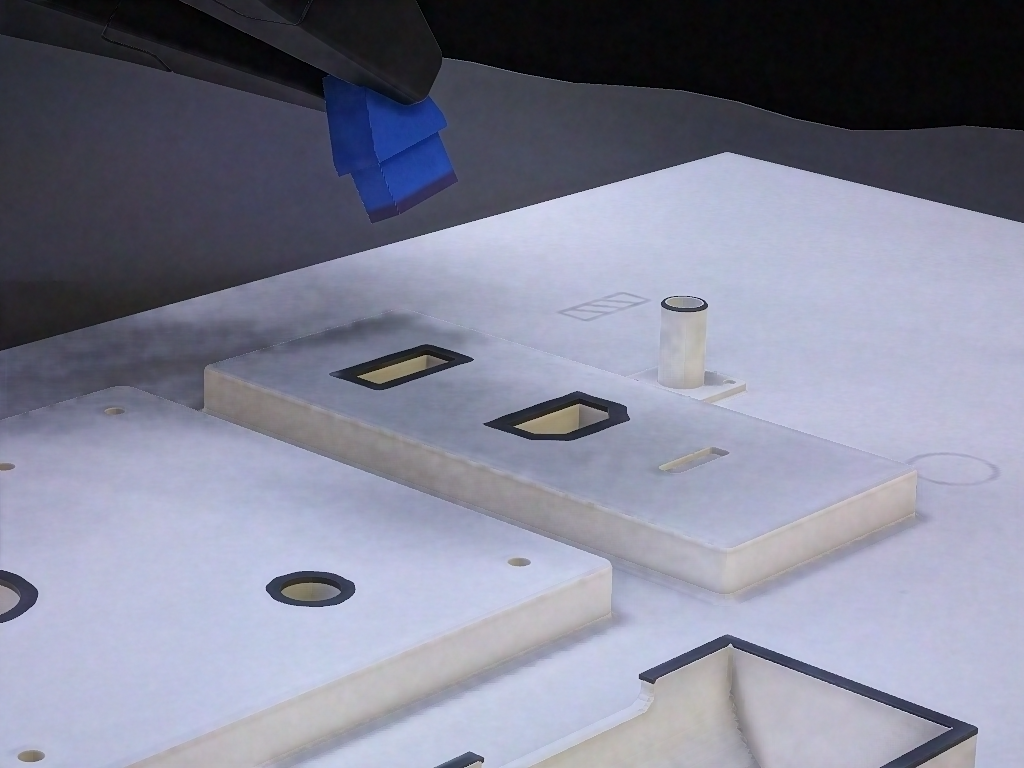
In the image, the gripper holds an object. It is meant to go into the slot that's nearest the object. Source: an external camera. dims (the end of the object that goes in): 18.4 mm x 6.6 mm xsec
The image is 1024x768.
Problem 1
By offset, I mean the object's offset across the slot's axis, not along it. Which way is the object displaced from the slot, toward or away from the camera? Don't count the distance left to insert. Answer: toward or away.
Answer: away

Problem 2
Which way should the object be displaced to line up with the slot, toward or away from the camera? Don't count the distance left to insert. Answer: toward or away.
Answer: toward

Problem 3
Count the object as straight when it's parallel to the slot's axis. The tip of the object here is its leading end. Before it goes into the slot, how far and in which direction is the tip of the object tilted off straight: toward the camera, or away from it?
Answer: 9° toward the camera

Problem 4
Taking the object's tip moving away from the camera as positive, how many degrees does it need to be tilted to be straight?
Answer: 9°

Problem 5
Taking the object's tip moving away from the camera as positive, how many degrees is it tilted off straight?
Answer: -9°

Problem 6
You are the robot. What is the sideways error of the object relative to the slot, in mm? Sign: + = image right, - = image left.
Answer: +1.7 mm

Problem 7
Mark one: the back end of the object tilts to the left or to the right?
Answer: left
